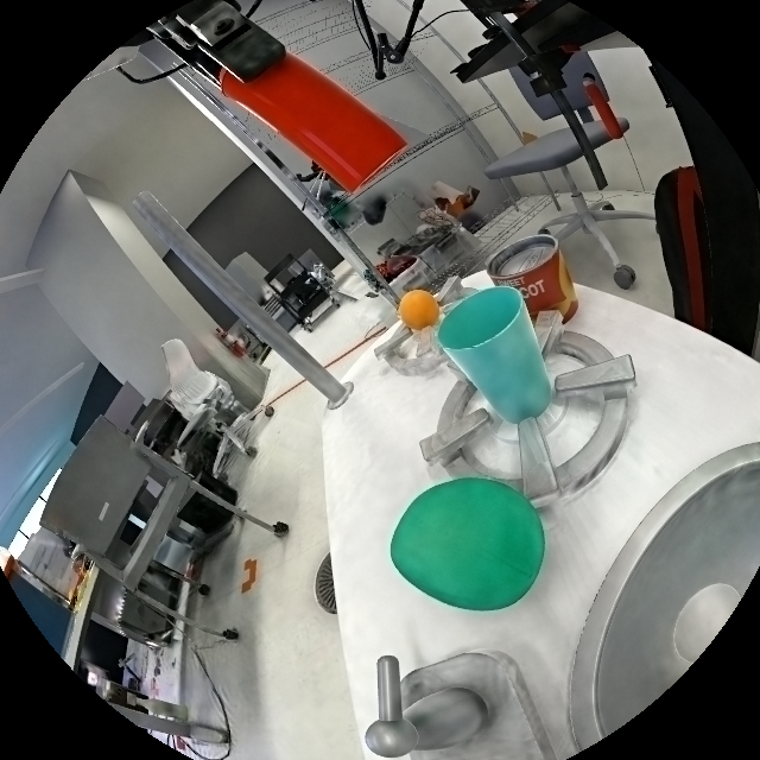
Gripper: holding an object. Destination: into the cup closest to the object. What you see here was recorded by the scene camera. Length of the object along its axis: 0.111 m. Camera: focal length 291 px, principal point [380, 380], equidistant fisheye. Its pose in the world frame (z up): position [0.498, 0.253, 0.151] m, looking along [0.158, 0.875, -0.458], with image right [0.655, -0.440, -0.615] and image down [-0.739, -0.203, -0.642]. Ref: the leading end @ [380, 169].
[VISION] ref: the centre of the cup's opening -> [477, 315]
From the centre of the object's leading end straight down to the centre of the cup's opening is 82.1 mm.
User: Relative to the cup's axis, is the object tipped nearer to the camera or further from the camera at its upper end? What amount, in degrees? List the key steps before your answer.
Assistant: If it were straight, the object would be seen about 95° from end-on
It's seen about 93° from end-on
Its upper end leans 95 - 93 = 2° nearer to the camera, so its leading end points further from the camera
Final answer: nearer, 2°
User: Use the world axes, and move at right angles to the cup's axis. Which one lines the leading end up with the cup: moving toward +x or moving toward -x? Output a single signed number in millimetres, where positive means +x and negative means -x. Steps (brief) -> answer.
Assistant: Move to the right ≈ -2.8 mm, along [0.80, -0.60, 0.00]
Move further from the camera ≈ -10.6 mm, along [0.60, 0.80, 0.00]
x: -2.8 × 0.8 + -10.6 × 0.6 = -8.6 mm
Final answer: -8.6
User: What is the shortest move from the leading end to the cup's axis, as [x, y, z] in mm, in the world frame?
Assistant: [-8.6, -6.8, 0.0]
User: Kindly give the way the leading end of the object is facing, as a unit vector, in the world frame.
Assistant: [0.09, -0.05, -0.99]
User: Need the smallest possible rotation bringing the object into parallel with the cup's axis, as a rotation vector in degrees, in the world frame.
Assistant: [3, 5, 0]
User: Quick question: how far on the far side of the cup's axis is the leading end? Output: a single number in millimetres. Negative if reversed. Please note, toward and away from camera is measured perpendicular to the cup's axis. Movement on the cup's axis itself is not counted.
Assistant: 10.6
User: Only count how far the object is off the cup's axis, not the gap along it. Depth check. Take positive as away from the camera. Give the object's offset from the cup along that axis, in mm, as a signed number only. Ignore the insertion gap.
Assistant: +10.6
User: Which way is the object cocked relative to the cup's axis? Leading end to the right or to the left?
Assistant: right
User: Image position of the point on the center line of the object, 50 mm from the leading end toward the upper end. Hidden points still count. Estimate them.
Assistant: [300, 102]
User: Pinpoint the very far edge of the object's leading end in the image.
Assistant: [381, 171]
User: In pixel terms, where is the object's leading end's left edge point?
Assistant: [352, 194]
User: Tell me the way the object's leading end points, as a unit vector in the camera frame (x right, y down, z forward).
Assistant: [0.69, 0.58, 0.43]
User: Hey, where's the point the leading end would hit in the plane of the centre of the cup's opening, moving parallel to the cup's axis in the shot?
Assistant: [477, 304]
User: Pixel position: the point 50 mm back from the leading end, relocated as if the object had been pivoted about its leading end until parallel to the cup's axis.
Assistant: [309, 95]
